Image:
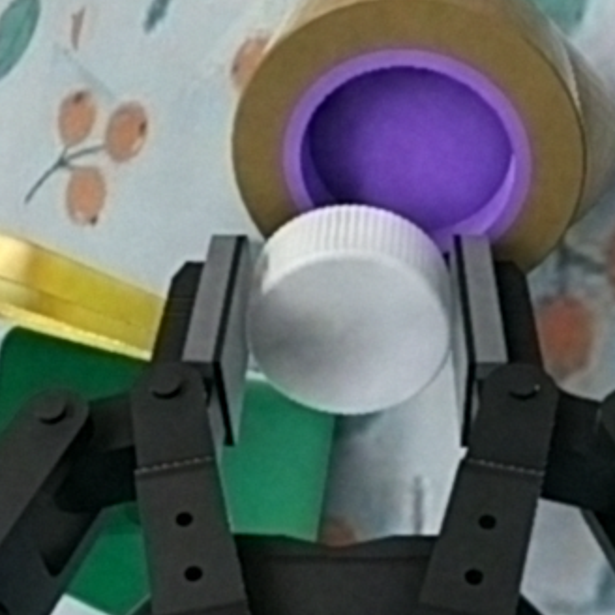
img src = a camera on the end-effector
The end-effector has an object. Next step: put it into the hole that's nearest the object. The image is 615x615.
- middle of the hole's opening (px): (406, 166)
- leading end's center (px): (351, 290)
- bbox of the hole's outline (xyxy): [299, 65, 514, 257]
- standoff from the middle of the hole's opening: 2 mm
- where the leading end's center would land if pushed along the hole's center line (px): (352, 283)

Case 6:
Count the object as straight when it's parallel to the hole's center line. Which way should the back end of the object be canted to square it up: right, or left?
It should be canted left.

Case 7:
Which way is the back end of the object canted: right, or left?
It's canted right.

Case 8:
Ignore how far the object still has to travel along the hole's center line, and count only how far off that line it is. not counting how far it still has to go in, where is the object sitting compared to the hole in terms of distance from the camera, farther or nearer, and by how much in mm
farther, 29 mm

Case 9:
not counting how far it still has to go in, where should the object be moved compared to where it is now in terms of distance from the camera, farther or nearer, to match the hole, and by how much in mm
nearer, 29 mm
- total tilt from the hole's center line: 6°
